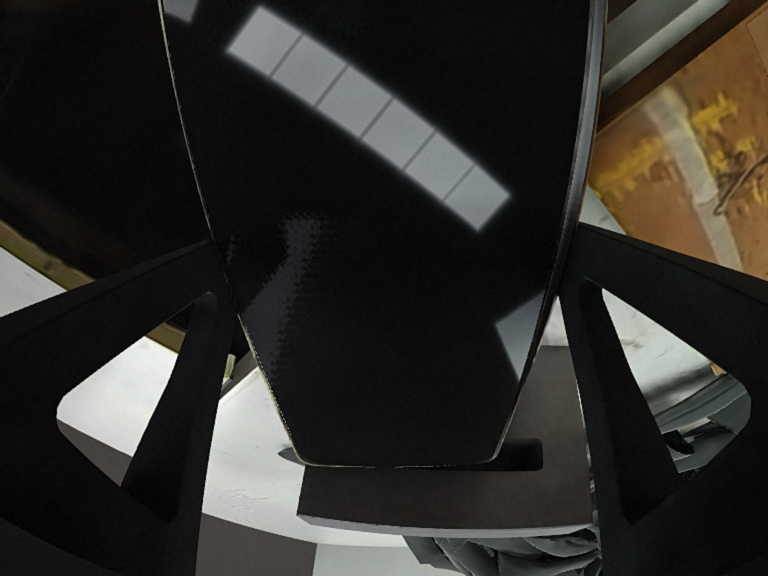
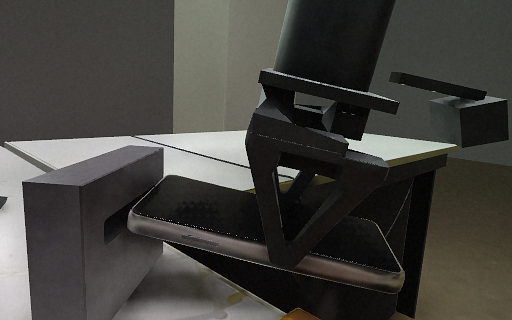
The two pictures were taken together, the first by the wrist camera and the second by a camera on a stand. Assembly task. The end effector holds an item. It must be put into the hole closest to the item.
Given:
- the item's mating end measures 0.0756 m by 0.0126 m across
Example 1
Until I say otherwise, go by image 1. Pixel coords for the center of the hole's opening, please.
(448, 453)

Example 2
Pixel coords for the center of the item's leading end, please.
(398, 455)

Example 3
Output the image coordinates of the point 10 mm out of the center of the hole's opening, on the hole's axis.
(451, 445)

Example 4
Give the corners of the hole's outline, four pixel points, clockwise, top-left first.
(352, 430), (541, 437), (544, 470), (347, 463)

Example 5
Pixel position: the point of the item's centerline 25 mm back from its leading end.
(397, 422)

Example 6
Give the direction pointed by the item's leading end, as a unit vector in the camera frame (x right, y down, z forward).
[0.04, 0.78, 0.63]

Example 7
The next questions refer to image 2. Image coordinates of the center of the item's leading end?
(147, 197)

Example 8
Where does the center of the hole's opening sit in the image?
(134, 210)

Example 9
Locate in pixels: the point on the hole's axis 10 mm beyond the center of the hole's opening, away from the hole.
(150, 211)

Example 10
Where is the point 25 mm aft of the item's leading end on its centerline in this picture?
(184, 206)

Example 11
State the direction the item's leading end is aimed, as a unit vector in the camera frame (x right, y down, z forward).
[-0.97, -0.22, 0.01]

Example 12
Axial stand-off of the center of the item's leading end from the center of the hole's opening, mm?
1.0 mm

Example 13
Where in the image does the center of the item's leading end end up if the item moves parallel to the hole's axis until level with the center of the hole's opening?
(146, 197)

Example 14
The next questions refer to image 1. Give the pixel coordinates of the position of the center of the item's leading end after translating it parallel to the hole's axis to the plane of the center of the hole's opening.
(398, 456)

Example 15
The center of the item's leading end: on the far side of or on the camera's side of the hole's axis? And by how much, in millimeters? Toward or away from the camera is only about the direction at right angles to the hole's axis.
4.4 mm to the camera's side

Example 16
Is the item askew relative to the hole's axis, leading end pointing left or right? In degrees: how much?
2° right

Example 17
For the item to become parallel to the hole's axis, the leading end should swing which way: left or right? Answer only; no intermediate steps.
left

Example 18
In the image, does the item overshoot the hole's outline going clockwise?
No.

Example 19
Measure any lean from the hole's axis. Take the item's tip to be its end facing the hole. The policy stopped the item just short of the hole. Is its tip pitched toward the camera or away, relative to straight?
Its tip is pitched toward the camera.

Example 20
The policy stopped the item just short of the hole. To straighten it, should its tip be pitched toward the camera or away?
Its tip should be pitched away from the camera.
